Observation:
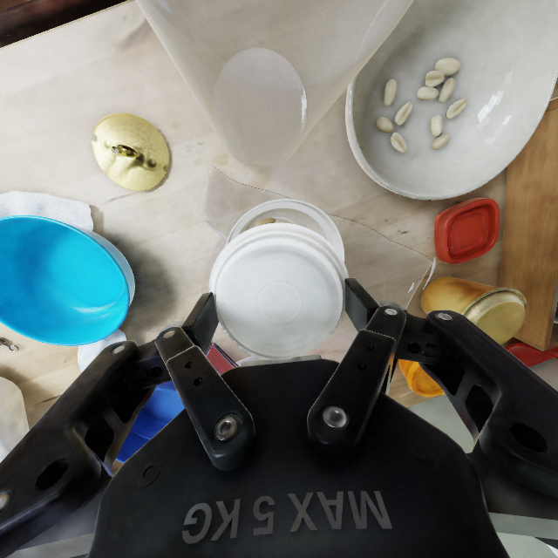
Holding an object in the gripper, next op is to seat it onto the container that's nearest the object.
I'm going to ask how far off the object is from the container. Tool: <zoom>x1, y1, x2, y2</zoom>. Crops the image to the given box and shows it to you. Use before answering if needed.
<zoom>70, 130, 380, 440</zoom>
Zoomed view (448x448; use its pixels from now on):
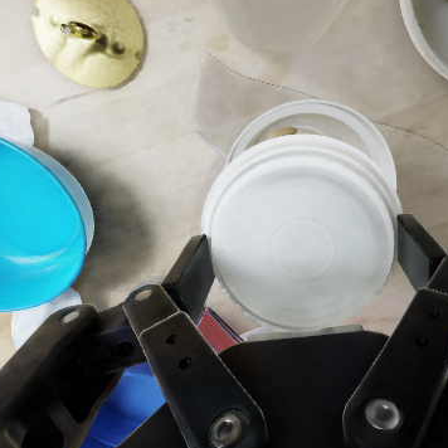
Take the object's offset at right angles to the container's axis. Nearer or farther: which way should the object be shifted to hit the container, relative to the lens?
Nearer
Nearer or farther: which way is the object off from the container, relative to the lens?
Farther
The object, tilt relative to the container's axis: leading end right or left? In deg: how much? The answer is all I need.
4° right
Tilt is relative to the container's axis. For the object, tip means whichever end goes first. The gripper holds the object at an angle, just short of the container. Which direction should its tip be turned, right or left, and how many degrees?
Left, 4 degrees
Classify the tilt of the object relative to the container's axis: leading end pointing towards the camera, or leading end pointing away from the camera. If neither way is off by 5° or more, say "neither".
away
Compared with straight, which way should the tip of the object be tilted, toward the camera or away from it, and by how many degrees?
Toward the camera, 7°
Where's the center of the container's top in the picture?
[311, 196]
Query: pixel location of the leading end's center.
[301, 241]
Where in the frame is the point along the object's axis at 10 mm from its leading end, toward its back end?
[301, 249]
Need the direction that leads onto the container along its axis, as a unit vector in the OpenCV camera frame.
[-0.11, -0.34, 0.93]
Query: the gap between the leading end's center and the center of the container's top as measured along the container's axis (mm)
19
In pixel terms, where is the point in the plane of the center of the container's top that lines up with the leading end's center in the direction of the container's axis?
[298, 226]
